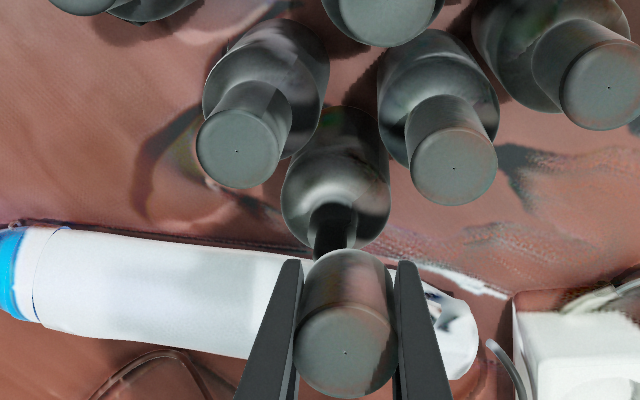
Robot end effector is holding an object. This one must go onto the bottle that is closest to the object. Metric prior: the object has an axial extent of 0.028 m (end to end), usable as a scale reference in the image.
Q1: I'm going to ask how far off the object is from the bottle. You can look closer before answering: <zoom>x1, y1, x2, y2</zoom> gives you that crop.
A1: <zoom>220, 170, 450, 400</zoom>
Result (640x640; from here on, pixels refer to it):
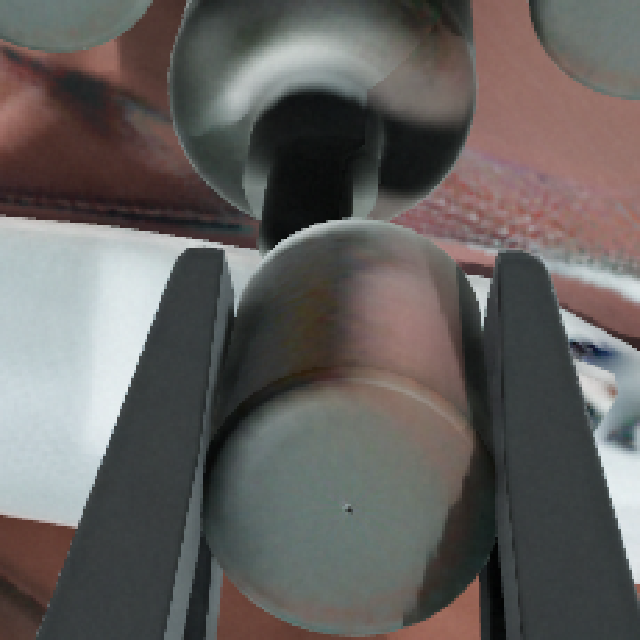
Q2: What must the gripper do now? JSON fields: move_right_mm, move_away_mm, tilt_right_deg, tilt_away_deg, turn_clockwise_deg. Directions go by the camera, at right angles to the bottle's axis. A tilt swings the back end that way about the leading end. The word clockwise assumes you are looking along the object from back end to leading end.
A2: {"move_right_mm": -5.6, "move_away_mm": 5.0, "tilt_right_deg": 0, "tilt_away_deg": 9, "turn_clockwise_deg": 0}
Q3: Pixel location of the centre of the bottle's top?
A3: [303, 243]
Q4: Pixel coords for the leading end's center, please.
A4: [358, 330]
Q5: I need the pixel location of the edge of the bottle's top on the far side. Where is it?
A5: [300, 283]
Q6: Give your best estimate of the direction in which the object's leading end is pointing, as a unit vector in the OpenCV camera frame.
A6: [0.07, -0.29, 0.95]
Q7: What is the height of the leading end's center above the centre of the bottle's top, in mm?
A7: 21
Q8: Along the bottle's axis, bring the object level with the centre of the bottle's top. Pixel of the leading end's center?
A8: [366, 203]
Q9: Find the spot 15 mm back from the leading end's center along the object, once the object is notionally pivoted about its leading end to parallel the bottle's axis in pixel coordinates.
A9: [352, 442]
